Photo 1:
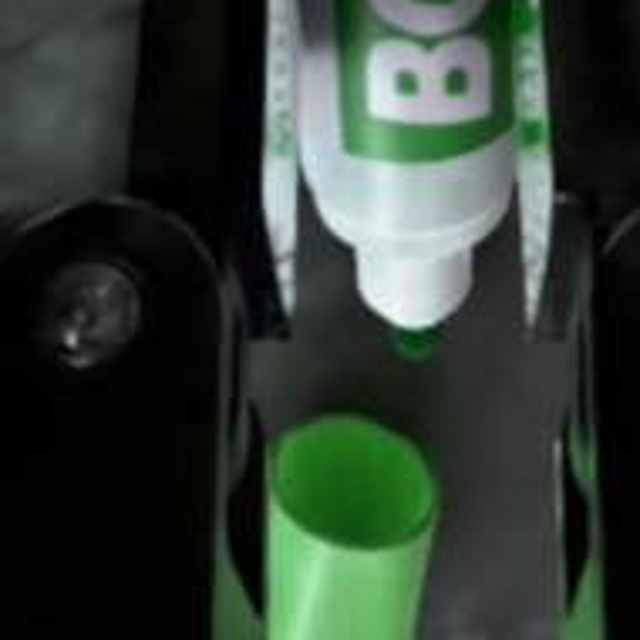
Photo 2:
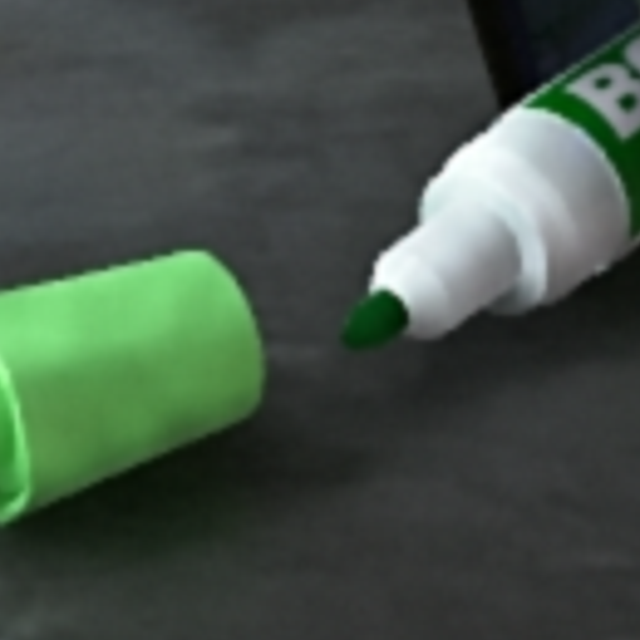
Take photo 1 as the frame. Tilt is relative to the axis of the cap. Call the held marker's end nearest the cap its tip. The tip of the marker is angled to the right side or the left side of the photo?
It is angled to the right side.

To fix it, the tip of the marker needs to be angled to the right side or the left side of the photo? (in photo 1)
It needs to be angled to the left side.

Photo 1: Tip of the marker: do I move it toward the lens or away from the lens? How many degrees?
Toward the lens, 9°

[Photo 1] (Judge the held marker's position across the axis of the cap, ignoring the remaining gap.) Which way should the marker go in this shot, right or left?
It should go left.

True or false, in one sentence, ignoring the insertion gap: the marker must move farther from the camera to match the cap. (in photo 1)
False, it must not move farther from the camera.

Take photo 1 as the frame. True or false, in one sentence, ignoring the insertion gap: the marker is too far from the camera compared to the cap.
True, it is too far from the camera.

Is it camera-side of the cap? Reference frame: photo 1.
No.
